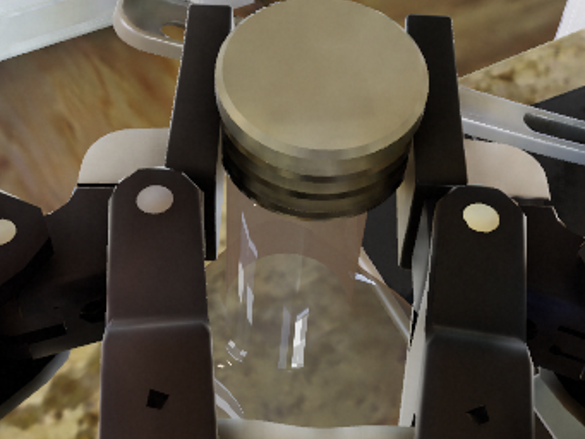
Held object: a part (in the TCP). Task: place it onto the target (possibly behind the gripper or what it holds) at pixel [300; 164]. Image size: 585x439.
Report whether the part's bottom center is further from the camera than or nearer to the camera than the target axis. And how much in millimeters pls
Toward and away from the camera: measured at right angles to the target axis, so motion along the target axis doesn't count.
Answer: 4 mm nearer
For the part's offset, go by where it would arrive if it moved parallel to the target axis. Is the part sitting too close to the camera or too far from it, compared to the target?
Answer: Too close
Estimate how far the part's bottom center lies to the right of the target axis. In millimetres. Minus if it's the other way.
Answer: 2
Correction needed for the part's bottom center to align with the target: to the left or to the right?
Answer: Left
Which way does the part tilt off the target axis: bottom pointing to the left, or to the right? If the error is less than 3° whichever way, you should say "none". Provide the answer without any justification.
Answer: none
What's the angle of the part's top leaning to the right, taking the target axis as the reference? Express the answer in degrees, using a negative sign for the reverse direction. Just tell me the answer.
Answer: 0
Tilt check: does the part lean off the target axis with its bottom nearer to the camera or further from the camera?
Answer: Further
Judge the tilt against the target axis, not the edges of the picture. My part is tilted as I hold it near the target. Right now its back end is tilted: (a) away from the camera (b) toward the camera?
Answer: b
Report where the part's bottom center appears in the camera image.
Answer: (315, 137)
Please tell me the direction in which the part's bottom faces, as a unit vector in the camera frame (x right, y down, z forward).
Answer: [-0.06, 0.64, 0.77]
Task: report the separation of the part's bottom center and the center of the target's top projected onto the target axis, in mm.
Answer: 11
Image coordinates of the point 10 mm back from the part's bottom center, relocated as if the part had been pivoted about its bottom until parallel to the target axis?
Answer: (320, 93)
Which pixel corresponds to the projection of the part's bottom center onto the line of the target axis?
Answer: (304, 119)
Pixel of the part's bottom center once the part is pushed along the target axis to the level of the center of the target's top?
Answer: (310, 183)
